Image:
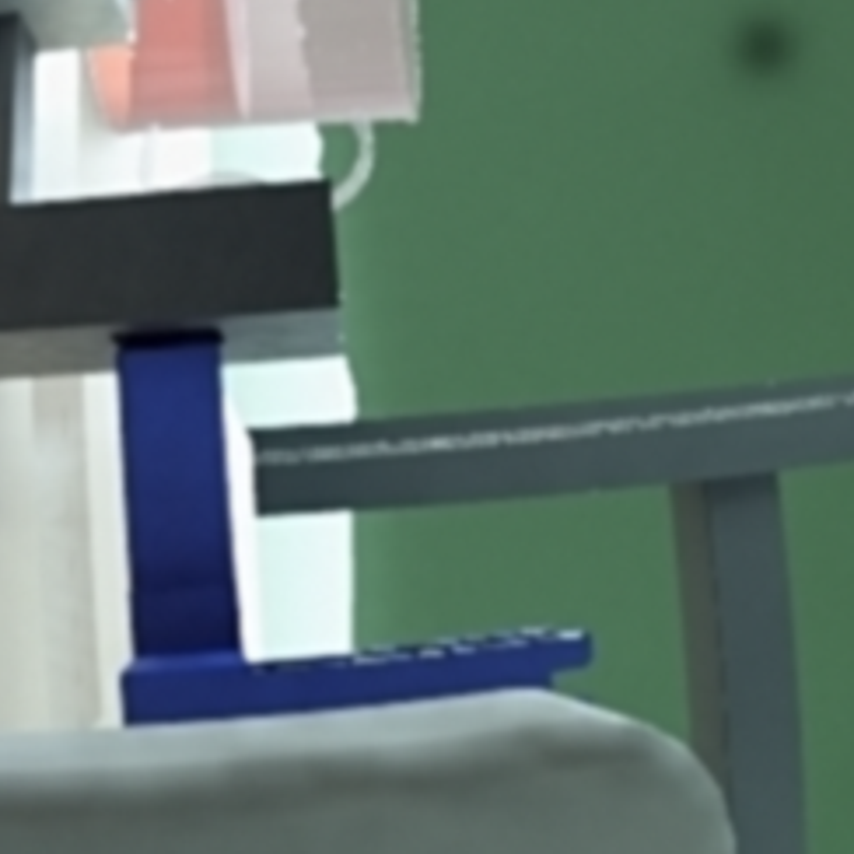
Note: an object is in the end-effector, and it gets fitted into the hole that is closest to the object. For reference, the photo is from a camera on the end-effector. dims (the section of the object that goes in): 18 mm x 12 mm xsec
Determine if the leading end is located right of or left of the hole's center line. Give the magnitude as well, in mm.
0.0 mm
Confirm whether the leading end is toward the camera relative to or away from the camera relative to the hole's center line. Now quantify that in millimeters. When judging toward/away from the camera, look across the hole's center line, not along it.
Unclear from this view: probably between 9.0 mm toward and 2.0 mm away. I'd look again from closer, or from another side.
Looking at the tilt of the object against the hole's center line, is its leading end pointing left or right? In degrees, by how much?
left, 1°
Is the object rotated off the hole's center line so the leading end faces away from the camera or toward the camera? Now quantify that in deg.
toward, 1°
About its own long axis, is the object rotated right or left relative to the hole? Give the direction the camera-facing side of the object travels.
right
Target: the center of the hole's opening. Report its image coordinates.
x=168, y=339
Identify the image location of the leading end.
x=168, y=350
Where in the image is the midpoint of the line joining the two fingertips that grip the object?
x=197, y=823
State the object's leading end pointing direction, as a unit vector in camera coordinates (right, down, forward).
[-0.08, -0.96, 0.26]
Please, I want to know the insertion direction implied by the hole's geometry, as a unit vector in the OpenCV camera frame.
[-0.06, -0.96, 0.29]
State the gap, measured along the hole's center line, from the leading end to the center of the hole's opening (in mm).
1.9 mm
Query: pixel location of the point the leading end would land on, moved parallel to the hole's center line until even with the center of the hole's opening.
x=168, y=339
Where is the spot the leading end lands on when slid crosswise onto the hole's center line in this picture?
x=168, y=350
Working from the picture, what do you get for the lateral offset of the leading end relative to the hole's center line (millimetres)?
0.1 mm
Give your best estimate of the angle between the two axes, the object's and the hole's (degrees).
2°
